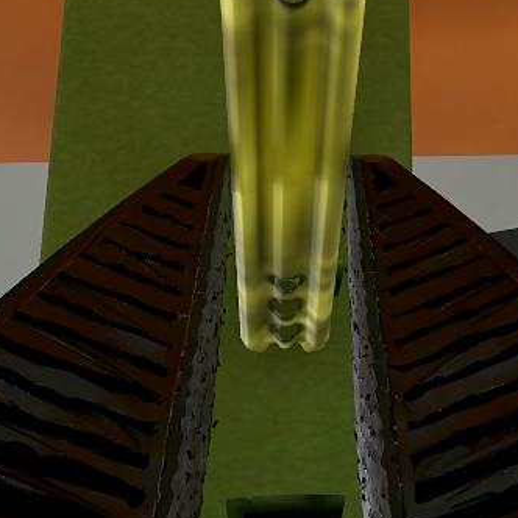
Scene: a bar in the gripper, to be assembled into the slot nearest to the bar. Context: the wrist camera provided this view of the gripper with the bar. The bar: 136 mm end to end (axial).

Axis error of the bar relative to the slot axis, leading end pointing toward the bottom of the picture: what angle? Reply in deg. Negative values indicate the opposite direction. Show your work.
Leading end at [285, 346]
50 mm back along its center line: [287, 225]
If it were straight, that would be at [251, 265]
The difference has a component of 41.8 px toward the top of the picture
At about 7.88 px/mm, that's 41.8 / 7.88 = 5.3 mm
Its rear end leans asin(5.3 / 50) = 6° that way, so its leading end points toward the bottom of the picture
Answer: +6
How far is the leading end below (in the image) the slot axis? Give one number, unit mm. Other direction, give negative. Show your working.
Leading end at [285, 346], slot at [289, 279]
Gap along the axis ≈ 8.7 mm
Pushed straight in, it lands at [289, 357]
Its miss has a component of 77.2 px toward the bottom of the picture
Scale that way ≈ 6.16 px/mm
Offset = 77.2 / 6.16 = 12.5 mm
Answer: +12.5
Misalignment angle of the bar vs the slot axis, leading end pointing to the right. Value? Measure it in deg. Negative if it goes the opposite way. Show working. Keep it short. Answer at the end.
Leading end at [285, 346]
50 mm back along its center line: [287, 225]
If it were straight, that would be at [251, 265]
The difference has a component of 33.8 px to the right
At about 8.03 px/mm, that's 33.8 / 8.03 = 4.2 mm
Its rear end leans asin(4.2 / 50) = 5° that way, so its leading end points to the left
Answer: -5
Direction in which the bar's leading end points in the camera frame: [-0.12, 0.53, 0.84]
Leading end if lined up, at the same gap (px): [285, 266]
